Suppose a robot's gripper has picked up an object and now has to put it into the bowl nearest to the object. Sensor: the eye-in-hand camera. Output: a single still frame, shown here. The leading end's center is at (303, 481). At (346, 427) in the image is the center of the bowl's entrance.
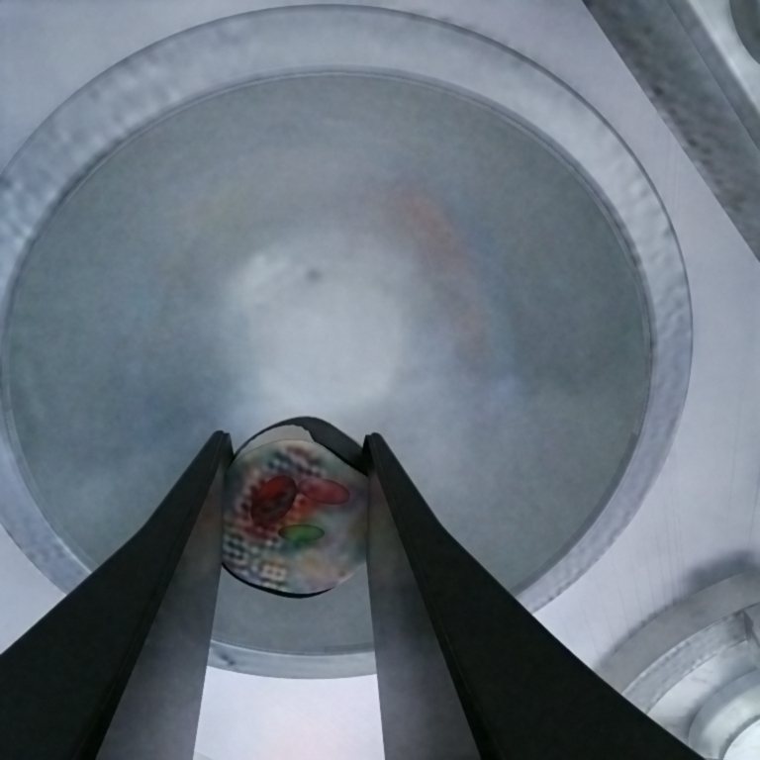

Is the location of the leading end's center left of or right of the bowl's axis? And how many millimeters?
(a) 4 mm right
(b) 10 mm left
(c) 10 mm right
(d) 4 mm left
b
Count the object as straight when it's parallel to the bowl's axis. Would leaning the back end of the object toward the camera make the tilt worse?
Yes
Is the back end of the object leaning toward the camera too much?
Yes
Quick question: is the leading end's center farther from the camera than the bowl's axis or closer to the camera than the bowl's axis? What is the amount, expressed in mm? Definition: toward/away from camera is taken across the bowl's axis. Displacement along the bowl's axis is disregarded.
Farther, 12 mm
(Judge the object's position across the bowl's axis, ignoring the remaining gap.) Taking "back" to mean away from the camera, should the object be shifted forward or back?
forward
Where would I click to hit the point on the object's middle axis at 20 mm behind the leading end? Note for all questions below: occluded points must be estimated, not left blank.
(304, 529)
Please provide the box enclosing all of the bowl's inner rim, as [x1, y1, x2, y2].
[2, 73, 652, 656]
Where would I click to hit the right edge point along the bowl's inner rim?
(648, 403)
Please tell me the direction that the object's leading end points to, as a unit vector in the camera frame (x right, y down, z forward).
[-0.13, -0.31, 0.94]
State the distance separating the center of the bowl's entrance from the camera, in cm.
13.7 cm
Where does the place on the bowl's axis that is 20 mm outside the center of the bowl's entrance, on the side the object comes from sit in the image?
(353, 477)
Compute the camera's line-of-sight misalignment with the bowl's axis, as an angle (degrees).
30 degrees
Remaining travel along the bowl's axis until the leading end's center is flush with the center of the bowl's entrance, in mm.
2 mm
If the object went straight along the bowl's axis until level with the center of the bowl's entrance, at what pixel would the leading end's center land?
(303, 476)
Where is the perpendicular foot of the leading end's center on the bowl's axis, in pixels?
(347, 431)
